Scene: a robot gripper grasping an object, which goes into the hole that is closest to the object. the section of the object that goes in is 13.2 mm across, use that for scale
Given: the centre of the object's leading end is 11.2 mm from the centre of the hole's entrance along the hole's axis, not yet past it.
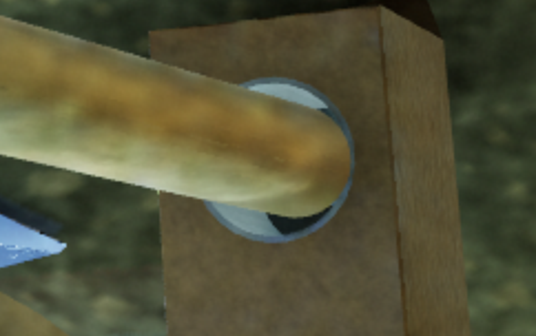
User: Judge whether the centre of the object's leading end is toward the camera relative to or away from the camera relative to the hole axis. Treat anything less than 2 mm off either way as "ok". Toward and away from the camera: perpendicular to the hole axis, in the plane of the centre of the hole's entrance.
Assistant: toward
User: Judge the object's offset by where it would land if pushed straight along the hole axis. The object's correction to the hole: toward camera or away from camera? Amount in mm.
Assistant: Away from camera, 7.6 mm.
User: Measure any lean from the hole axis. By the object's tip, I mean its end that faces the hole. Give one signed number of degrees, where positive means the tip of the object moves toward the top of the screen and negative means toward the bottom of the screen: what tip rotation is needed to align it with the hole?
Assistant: -2
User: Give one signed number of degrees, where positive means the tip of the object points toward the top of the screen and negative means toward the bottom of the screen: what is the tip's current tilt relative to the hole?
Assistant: 2
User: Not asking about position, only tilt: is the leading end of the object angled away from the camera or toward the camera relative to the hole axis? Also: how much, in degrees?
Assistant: toward, 1 degree
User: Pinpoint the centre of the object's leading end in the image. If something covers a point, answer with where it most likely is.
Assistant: (299, 162)
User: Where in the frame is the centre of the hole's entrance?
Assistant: (271, 159)
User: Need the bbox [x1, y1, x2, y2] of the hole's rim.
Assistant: [198, 83, 348, 236]
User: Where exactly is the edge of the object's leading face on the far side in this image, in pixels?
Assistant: (248, 143)
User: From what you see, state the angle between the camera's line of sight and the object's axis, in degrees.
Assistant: 22 degrees
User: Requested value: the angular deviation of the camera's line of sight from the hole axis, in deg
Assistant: 21 degrees
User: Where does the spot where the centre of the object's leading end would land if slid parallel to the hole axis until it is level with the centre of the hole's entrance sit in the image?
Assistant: (332, 174)
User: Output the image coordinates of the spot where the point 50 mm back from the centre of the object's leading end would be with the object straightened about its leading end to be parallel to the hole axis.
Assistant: (124, 97)
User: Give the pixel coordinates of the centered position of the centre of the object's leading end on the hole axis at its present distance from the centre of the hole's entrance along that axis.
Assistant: (237, 146)
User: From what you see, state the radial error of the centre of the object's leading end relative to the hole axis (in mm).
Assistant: 7.6 mm
